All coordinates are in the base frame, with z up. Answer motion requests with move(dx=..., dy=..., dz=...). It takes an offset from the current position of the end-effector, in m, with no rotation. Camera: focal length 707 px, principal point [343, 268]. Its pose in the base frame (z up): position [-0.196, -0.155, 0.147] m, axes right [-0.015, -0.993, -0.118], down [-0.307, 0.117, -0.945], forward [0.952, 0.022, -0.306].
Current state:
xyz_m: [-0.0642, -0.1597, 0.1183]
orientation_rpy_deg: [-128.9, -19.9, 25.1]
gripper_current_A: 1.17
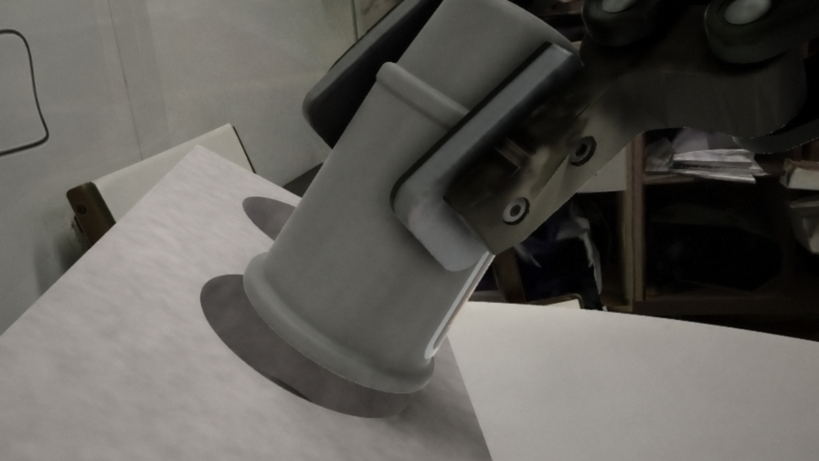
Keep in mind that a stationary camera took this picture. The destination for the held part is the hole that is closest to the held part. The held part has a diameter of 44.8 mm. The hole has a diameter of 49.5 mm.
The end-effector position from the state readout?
[-0.0642, -0.1597, 0.1183]

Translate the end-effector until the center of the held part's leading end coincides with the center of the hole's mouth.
move(dx=-0.0003, dy=0.0062, dz=-0.0022)
